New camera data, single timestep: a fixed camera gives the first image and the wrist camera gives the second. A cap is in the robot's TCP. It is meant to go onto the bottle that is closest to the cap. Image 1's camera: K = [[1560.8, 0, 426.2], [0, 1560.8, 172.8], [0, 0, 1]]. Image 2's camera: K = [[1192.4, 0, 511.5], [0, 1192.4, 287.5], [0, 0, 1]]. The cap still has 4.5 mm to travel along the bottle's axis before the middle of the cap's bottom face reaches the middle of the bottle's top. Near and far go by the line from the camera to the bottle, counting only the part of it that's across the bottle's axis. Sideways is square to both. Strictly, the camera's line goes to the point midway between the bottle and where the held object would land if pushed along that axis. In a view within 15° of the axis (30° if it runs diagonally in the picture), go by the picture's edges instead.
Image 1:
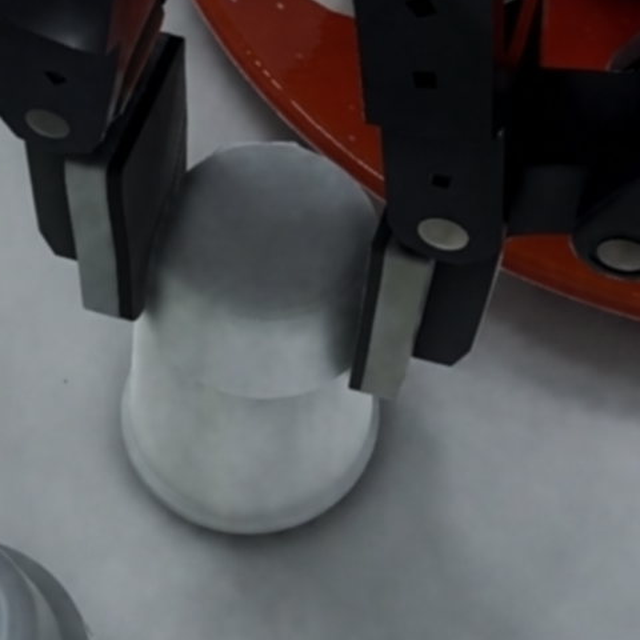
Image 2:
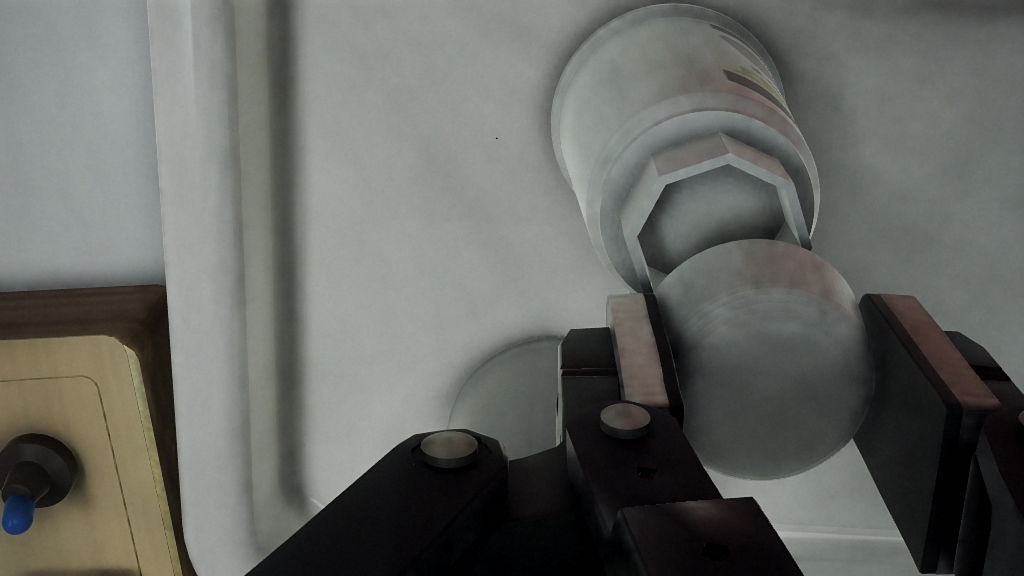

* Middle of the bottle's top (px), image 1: (262, 213)
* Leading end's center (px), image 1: (265, 288)
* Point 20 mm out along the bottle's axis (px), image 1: (267, 132)
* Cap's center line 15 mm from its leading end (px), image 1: (268, 229)
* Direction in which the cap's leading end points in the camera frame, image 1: [-0.12, 0.56, 0.82]
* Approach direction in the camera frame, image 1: [-0.12, 0.55, 0.83]
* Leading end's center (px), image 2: (749, 345)
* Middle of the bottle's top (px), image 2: (718, 243)
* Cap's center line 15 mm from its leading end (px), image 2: (768, 394)
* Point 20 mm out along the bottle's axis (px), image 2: (742, 300)
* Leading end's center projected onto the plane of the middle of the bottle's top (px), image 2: (743, 331)
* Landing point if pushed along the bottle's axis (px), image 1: (264, 304)
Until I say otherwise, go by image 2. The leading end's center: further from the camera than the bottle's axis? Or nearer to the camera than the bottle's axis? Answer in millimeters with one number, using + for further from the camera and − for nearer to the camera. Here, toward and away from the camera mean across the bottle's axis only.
14.4
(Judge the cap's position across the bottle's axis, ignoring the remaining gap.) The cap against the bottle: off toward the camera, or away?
away
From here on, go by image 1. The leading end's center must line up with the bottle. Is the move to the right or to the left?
Left
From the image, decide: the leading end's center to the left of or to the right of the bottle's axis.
Right
